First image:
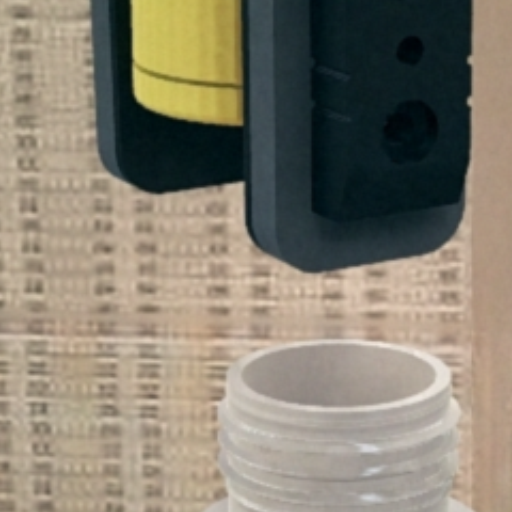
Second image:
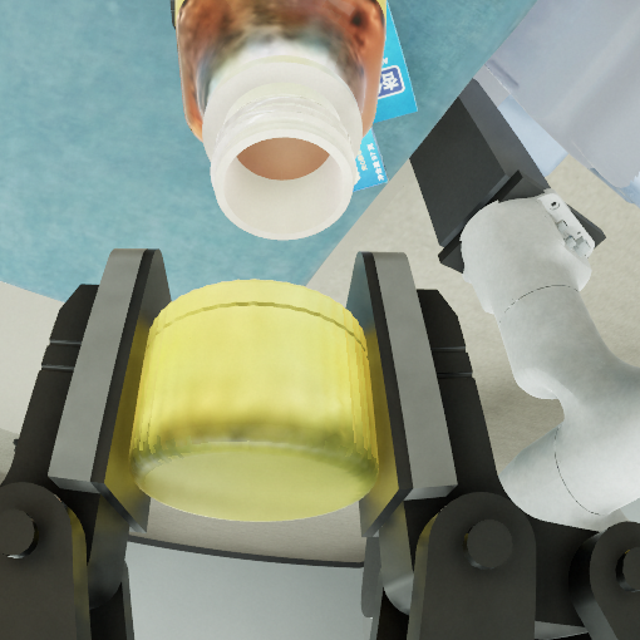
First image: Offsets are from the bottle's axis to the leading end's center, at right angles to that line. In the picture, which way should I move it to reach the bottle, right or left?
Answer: right
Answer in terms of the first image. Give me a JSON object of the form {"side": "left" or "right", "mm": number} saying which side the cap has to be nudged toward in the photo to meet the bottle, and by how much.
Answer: {"side": "right", "mm": 6}
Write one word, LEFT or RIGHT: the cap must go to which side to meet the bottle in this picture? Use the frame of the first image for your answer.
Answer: RIGHT
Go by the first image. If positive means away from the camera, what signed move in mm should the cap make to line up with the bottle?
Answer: -1 mm
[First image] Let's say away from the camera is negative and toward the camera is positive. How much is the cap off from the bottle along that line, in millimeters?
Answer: -1 mm
